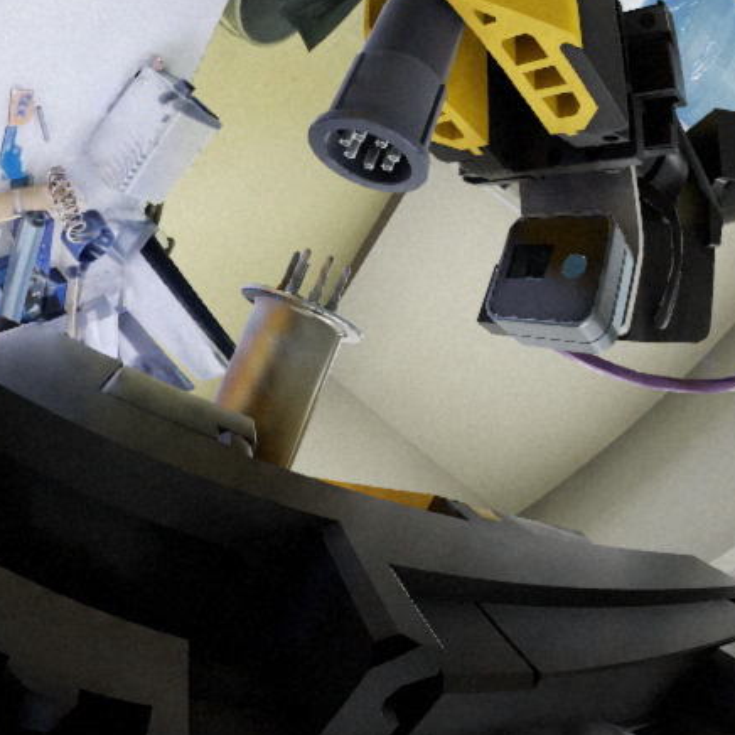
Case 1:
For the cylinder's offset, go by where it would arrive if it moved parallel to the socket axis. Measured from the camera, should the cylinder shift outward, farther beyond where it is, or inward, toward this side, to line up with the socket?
Inward
